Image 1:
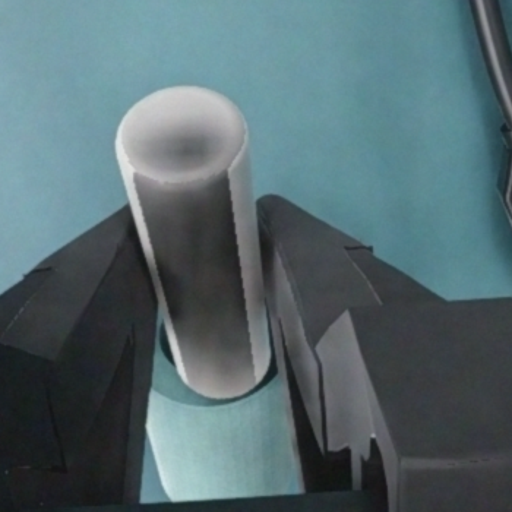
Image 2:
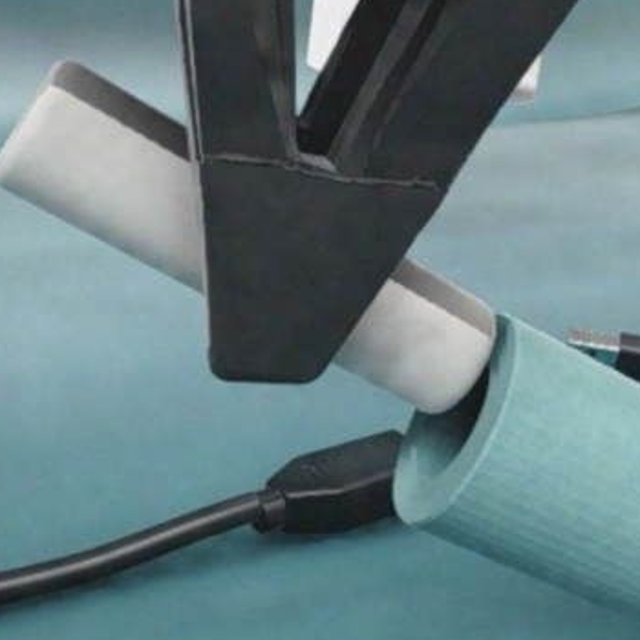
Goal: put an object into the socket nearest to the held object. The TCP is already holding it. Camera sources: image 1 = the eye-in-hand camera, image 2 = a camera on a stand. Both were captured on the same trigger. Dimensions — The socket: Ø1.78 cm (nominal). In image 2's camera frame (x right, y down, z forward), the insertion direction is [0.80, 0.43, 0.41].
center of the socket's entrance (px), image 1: (209, 333)
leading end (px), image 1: (223, 360)
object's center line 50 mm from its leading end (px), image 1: (191, 176)
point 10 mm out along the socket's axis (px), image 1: (204, 301)
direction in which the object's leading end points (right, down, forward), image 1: [0.09, 0.46, 0.88]
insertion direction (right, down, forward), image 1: [0.07, 0.51, 0.86]
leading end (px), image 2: (464, 363)
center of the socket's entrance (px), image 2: (452, 415)
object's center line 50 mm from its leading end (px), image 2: (100, 157)
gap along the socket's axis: 1.3 mm
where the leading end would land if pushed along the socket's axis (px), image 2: (473, 367)
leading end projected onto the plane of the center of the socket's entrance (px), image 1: (224, 364)

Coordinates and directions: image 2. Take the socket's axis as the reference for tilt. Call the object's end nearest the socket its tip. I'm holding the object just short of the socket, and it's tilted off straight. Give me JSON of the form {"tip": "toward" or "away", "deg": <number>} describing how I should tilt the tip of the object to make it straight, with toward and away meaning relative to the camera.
{"tip": "toward", "deg": 2}

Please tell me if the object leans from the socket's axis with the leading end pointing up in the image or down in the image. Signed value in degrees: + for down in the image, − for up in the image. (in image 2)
+3

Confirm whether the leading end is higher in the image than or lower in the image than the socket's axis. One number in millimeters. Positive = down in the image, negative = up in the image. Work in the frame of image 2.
-6.7

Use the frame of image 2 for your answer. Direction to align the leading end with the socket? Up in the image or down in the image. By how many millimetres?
down, 6.7 mm

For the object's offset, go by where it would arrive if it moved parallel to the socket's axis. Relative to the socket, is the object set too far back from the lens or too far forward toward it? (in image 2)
Too far back from the lens, 1.1 mm.

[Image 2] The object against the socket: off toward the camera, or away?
away

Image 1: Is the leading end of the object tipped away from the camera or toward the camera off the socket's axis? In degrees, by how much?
away, 3°

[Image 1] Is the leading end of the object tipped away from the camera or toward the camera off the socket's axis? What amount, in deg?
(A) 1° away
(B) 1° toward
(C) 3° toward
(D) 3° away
D
